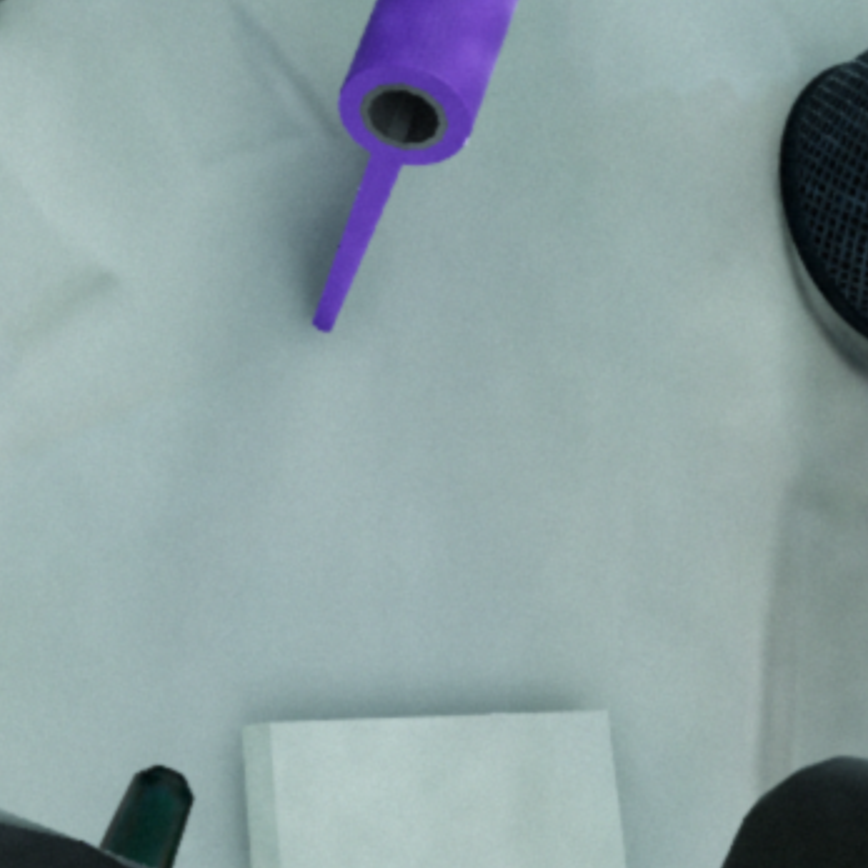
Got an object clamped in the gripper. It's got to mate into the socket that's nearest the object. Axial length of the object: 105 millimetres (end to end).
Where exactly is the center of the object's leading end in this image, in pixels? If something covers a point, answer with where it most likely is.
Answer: (169, 771)
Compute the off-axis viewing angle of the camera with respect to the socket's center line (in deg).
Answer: 49°
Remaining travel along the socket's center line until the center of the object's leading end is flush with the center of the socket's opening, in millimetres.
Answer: 110.4 mm
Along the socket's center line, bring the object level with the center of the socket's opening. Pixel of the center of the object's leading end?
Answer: (423, 94)
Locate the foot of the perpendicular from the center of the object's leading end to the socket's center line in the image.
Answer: (154, 775)
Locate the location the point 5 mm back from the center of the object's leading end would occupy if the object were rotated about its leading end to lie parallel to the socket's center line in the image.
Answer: (155, 808)
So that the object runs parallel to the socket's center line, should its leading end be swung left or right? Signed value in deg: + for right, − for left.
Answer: -1
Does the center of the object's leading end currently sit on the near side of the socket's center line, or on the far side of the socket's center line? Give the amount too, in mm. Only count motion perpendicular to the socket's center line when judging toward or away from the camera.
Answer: near side, 6.1 mm
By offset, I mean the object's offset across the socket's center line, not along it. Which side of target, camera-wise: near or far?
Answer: Near.
